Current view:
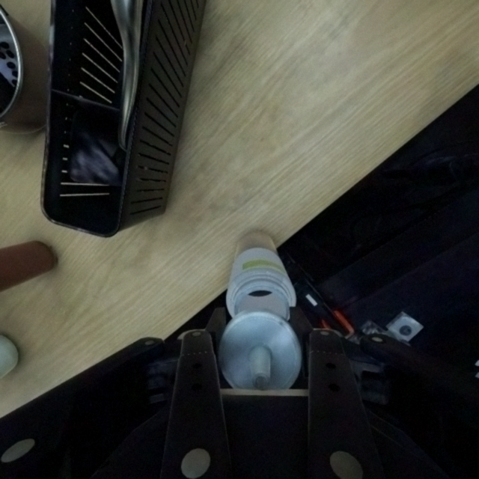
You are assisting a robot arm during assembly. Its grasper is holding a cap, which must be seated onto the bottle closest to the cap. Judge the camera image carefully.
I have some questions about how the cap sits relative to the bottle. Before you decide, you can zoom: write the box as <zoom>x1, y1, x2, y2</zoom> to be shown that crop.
<zoom>180, 250, 390, 460</zoom>
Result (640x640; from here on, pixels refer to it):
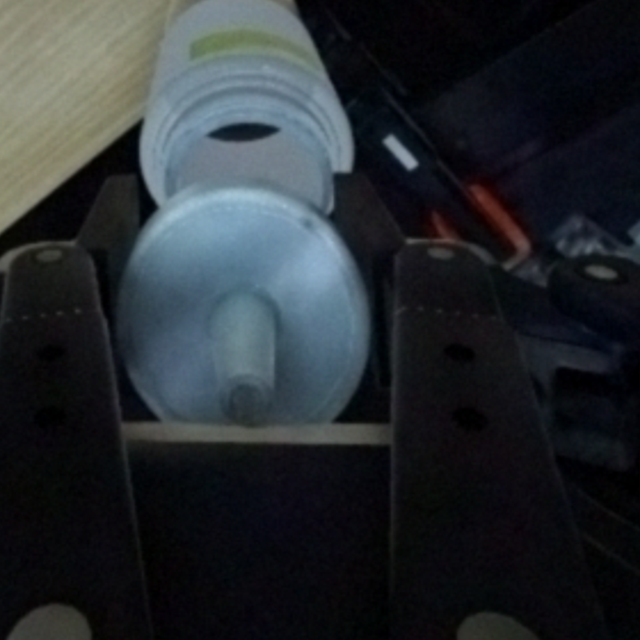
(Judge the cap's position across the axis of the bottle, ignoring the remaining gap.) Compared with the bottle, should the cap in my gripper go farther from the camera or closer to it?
It should go closer to the camera.
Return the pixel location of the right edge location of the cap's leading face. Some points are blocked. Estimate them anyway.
[359, 289]
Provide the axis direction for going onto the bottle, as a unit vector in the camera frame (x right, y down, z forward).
[0.04, -0.23, 0.97]
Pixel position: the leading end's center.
[240, 295]
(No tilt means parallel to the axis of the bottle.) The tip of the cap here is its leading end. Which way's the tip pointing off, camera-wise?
Away from the camera.
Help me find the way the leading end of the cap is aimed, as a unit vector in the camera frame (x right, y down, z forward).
[0.07, 0.12, 0.99]
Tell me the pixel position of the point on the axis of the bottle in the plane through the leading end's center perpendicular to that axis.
[257, 272]
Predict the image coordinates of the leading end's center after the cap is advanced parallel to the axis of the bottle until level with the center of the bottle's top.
[235, 209]
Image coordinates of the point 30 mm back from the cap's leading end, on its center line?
[245, 386]
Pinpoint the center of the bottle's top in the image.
[249, 189]
